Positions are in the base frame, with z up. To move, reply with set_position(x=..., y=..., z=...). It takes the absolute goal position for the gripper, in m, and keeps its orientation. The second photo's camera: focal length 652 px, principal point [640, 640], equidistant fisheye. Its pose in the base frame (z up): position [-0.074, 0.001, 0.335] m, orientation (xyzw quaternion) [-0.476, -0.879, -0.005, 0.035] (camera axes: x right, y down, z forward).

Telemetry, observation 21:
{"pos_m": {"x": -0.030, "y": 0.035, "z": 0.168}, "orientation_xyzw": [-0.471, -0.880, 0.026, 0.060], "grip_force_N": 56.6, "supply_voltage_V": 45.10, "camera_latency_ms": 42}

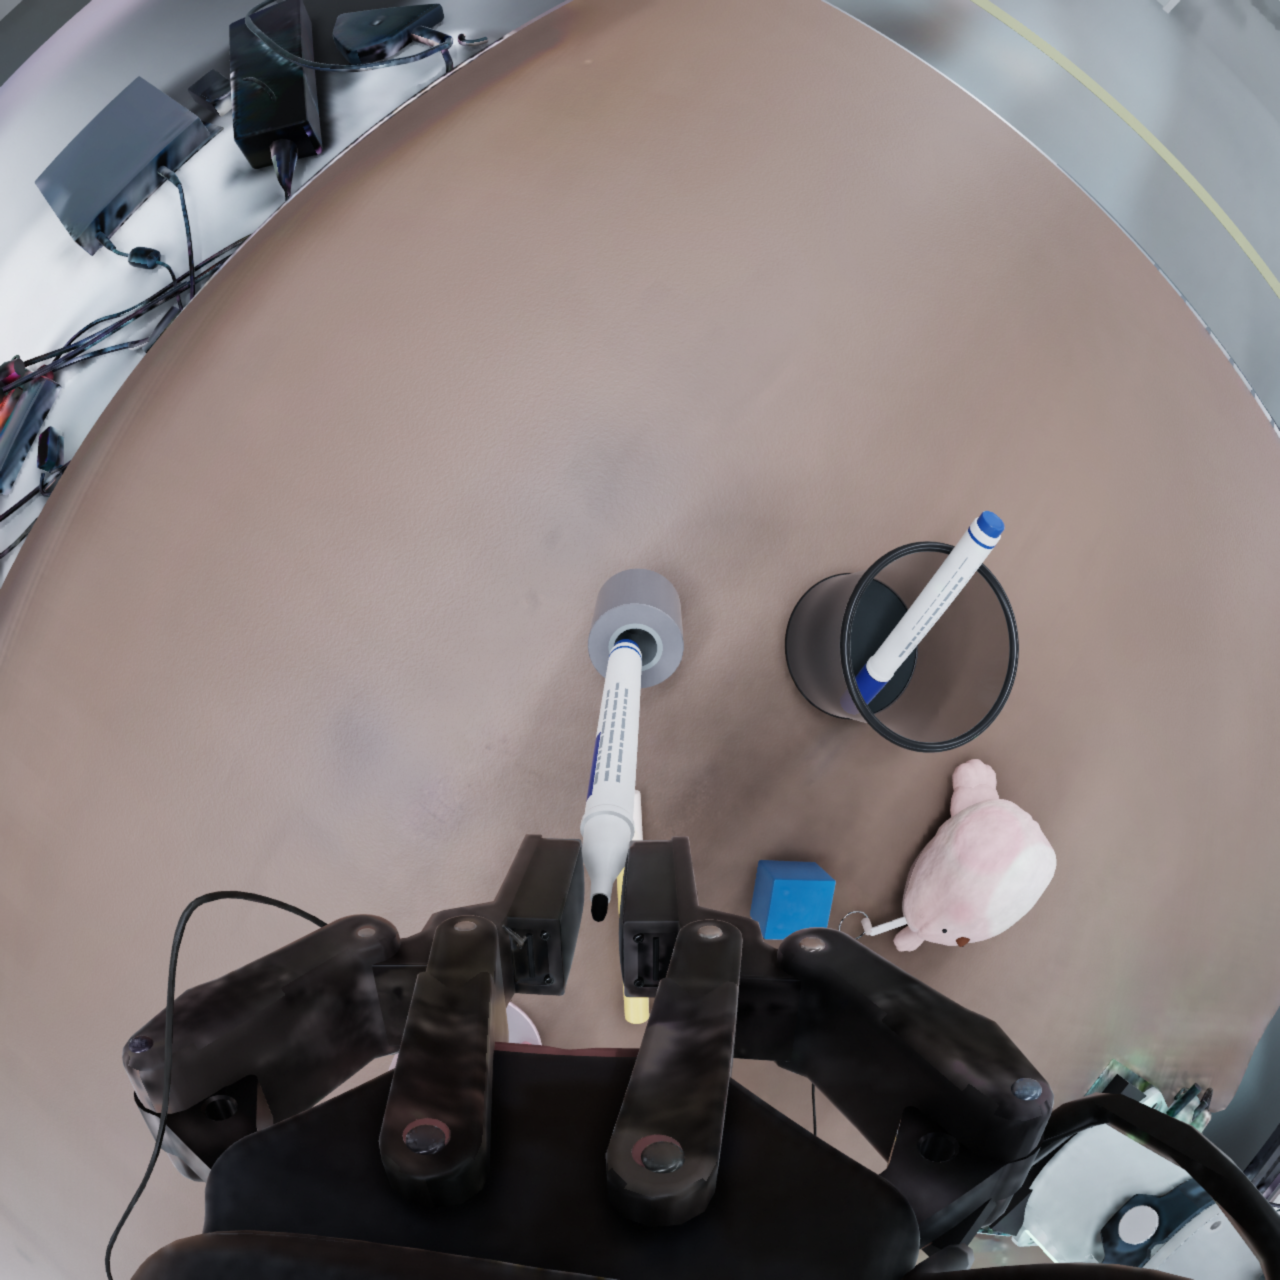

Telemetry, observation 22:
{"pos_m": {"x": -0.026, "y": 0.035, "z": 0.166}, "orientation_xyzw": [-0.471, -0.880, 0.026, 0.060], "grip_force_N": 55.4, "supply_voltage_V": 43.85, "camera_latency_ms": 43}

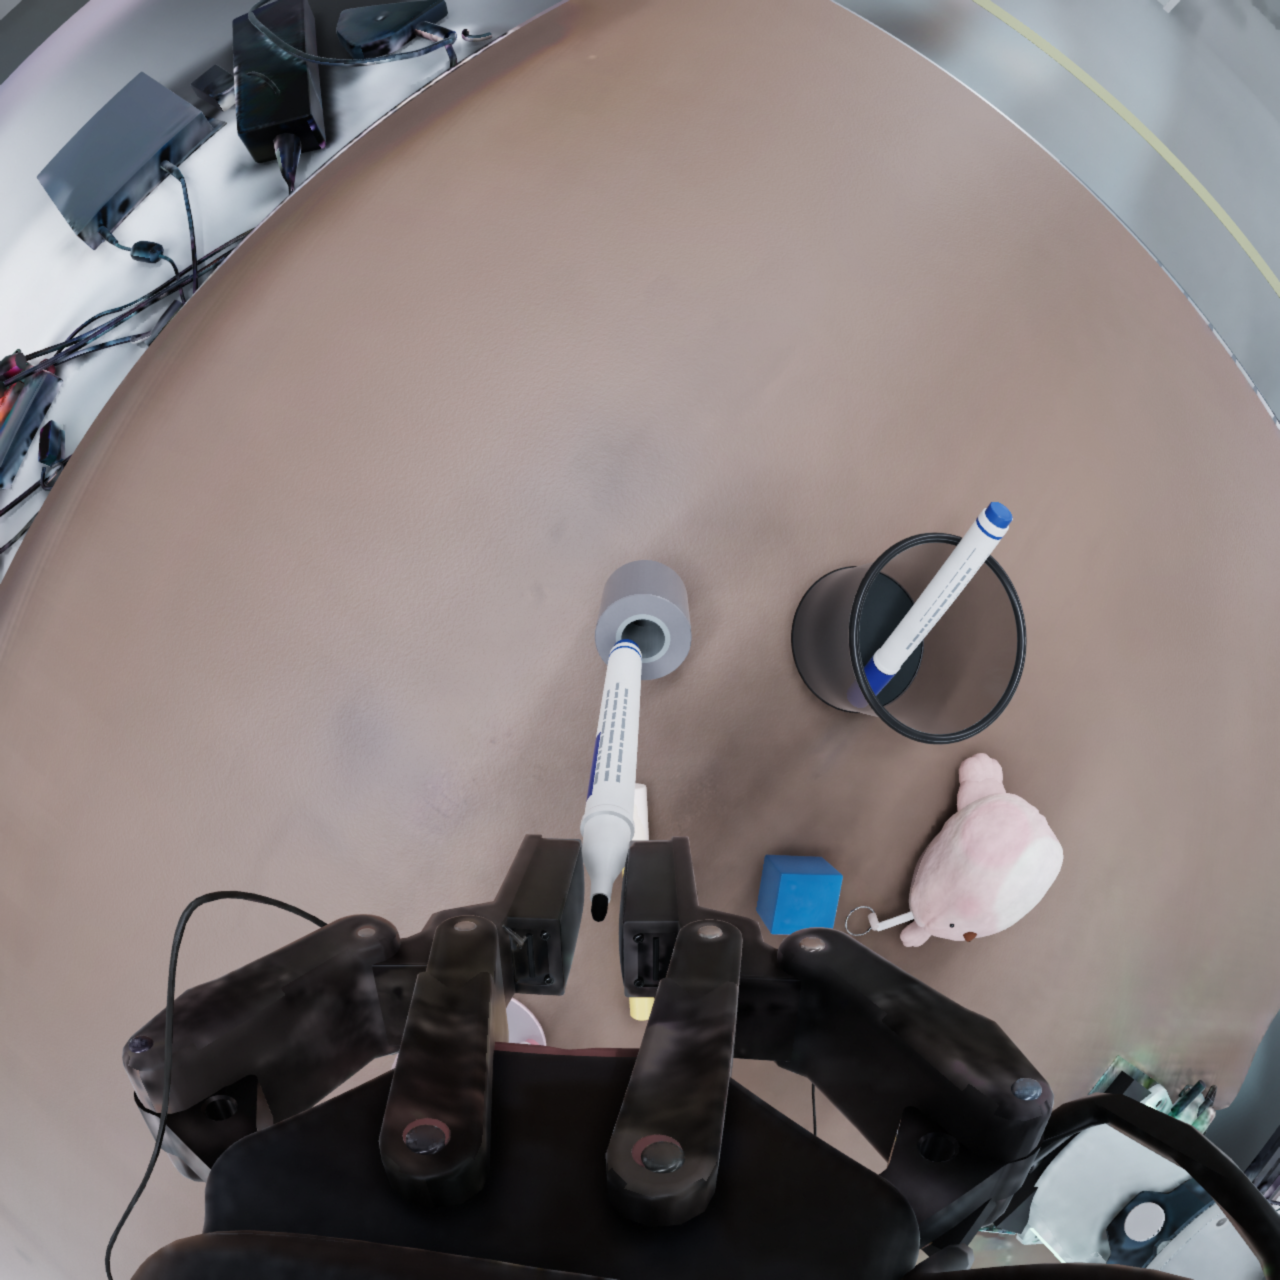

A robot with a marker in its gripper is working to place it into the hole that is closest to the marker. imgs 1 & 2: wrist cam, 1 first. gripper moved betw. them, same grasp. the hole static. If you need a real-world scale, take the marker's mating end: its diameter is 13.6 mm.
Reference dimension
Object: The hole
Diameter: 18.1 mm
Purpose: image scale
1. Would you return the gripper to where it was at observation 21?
set_position(x=-0.030, y=0.035, z=0.168)
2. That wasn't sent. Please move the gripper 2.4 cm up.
set_position(x=-0.026, y=0.035, z=0.190)
